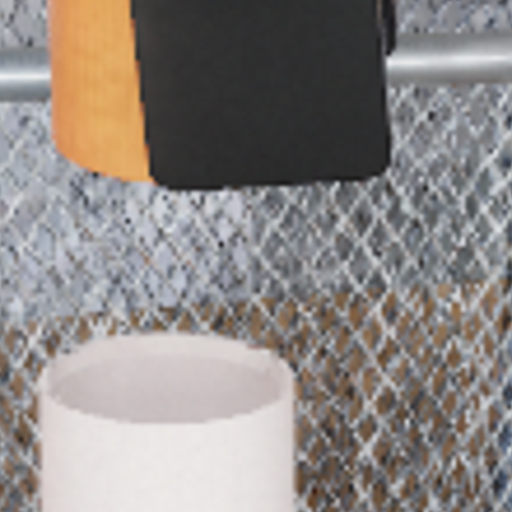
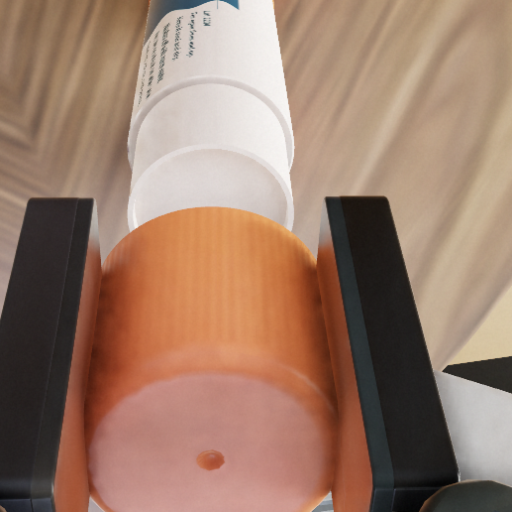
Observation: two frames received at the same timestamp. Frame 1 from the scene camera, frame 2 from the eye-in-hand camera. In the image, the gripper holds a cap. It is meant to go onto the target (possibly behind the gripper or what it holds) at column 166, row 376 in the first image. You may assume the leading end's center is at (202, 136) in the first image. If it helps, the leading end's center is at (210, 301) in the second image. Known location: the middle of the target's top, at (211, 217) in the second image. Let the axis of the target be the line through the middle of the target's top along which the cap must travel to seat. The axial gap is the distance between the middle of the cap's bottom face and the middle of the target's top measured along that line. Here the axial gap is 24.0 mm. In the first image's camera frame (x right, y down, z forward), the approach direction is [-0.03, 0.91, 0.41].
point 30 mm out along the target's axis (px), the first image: (160, 74)
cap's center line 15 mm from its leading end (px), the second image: (210, 392)
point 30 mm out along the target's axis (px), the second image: (210, 360)
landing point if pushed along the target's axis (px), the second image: (211, 194)
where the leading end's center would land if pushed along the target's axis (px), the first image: (206, 377)
